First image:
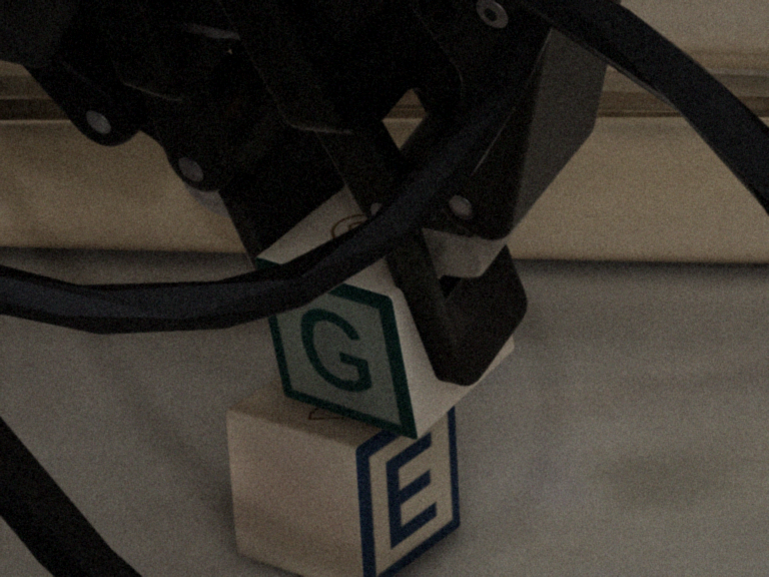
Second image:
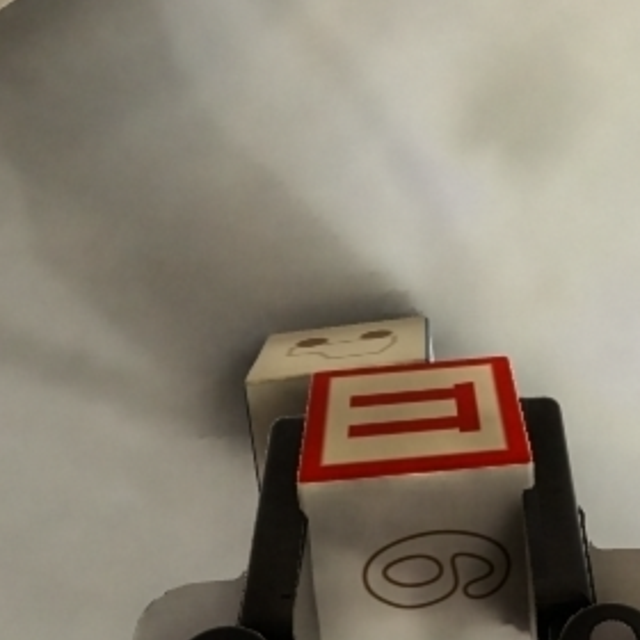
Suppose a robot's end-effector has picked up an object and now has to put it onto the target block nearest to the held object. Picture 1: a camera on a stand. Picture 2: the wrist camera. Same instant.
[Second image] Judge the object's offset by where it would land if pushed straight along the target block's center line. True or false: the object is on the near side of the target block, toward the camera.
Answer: True
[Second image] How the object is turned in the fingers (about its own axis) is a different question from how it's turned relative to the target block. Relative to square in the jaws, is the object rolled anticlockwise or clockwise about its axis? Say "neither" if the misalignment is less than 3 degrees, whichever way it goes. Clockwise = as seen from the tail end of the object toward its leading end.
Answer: neither
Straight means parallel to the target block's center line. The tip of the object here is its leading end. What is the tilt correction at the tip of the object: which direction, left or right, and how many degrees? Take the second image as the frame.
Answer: Right, 3°
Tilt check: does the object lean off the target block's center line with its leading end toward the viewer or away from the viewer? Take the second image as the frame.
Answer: Toward
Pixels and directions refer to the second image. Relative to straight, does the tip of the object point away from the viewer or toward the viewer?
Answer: toward
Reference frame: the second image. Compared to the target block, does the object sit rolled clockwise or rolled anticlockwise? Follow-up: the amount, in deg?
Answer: 3 degrees clockwise
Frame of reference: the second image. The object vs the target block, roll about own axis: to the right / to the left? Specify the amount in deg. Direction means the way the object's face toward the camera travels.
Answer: 3 degrees right
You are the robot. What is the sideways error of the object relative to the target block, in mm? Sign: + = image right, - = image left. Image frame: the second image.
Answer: +10.8 mm
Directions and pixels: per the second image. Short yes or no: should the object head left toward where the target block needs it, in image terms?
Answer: Yes
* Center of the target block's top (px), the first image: [339, 395]
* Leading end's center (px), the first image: [400, 373]
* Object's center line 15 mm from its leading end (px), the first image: [386, 304]
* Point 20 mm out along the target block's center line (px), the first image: [333, 293]
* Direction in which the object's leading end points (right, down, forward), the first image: [0.16, 0.82, 0.55]
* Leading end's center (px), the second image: [417, 448]
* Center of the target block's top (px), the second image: [347, 460]
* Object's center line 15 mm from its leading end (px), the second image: [420, 504]
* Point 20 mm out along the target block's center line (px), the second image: [338, 511]
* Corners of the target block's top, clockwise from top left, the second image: [240, 381], [430, 357], [452, 537], [266, 560]
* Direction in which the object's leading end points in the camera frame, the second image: [-0.07, -0.31, 0.95]
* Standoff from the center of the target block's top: 6.0 mm
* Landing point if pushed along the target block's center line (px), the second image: [418, 434]
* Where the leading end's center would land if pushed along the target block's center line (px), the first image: [401, 404]
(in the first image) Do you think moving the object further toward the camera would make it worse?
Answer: Yes
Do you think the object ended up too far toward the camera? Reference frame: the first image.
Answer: Yes
